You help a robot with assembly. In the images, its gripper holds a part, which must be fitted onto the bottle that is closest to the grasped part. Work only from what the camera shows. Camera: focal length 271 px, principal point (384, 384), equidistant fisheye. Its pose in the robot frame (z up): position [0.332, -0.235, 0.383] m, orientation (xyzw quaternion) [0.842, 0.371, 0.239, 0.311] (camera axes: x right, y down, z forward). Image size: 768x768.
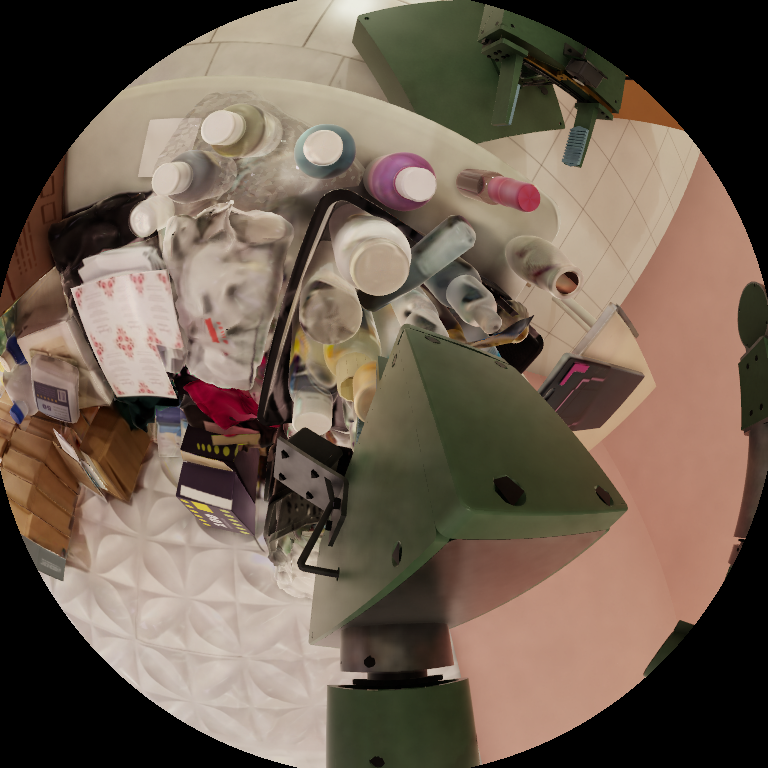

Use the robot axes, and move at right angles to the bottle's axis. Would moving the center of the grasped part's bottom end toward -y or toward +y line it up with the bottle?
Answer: -y
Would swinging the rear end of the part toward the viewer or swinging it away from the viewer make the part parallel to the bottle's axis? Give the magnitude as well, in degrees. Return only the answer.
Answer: 15° away
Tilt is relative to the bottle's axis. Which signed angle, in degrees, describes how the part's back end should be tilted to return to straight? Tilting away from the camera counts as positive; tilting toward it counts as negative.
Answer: +15°
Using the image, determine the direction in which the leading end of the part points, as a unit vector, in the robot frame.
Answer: [0.22, -0.12, -0.97]
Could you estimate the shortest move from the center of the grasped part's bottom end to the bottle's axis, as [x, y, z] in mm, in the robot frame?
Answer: [0.6, -21.0, 0.0]
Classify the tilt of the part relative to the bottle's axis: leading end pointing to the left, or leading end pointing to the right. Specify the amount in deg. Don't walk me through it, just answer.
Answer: 1° right
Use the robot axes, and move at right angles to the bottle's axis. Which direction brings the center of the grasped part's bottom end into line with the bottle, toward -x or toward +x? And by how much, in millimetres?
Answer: 0.6 mm +x
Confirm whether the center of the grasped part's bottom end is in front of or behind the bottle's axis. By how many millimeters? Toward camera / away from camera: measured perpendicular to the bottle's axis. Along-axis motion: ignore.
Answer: 12.1 mm in front
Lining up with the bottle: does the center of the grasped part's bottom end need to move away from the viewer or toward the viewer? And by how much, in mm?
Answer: 12.1 mm away
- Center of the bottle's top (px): (357, 388)
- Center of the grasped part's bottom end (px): (377, 382)
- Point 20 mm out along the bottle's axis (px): (360, 406)
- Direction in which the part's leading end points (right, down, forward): [-0.13, -0.51, 0.85]
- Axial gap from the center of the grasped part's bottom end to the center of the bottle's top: 8.4 mm
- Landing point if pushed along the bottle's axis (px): (375, 374)
